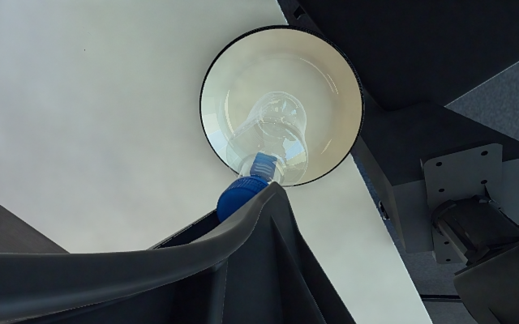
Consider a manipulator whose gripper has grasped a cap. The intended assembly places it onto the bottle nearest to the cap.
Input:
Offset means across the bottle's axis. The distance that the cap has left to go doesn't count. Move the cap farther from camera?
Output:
No
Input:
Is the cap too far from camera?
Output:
Yes
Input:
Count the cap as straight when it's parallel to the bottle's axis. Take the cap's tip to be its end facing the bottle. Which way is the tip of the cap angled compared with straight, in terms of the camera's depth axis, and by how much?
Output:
Away from the camera, 11°
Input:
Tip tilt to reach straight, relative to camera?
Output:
11° toward the camera.
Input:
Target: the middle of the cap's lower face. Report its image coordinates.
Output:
[252, 200]
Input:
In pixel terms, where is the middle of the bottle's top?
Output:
[255, 189]
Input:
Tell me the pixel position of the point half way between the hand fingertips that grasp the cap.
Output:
[254, 196]
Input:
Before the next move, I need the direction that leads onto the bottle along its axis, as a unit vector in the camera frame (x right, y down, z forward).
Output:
[0.18, -0.51, 0.84]
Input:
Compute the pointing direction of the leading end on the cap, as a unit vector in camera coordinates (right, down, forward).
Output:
[0.29, -0.30, 0.91]
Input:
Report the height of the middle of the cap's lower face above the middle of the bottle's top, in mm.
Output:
7.2
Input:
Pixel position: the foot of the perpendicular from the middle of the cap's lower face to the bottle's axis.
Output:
[253, 197]
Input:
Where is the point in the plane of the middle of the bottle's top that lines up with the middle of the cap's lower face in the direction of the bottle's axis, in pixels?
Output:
[254, 193]
